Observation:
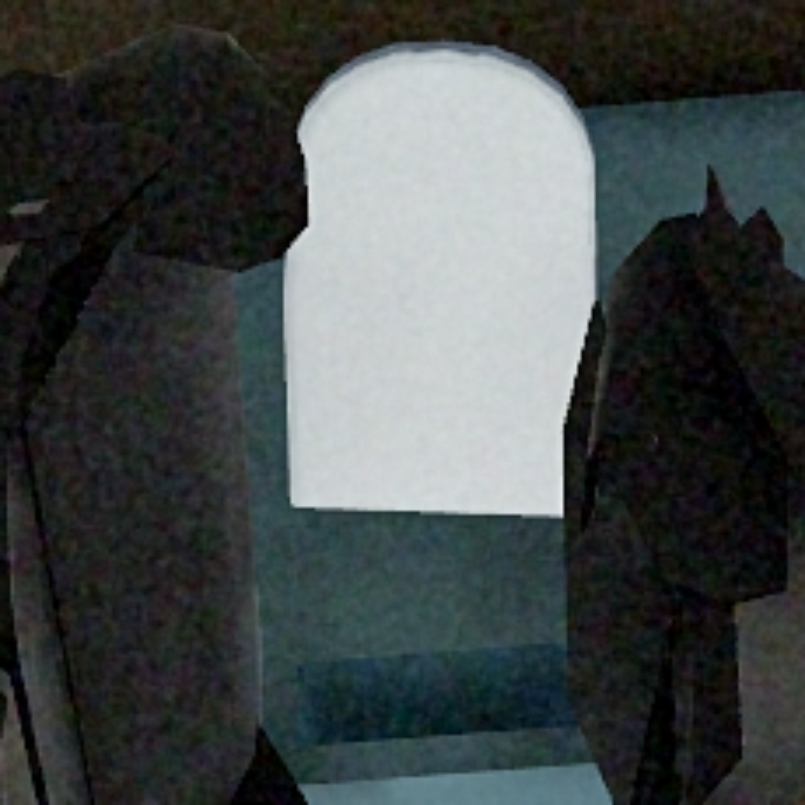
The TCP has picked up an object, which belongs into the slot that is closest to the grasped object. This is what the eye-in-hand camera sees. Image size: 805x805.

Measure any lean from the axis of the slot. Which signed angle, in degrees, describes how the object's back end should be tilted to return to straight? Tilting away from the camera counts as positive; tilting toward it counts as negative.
-4°

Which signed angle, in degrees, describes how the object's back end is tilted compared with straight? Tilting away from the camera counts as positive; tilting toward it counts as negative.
+4°

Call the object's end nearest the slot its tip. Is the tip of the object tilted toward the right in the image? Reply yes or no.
no

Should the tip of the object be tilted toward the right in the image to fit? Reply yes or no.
yes

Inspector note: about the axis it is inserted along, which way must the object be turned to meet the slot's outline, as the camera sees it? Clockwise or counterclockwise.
counterclockwise
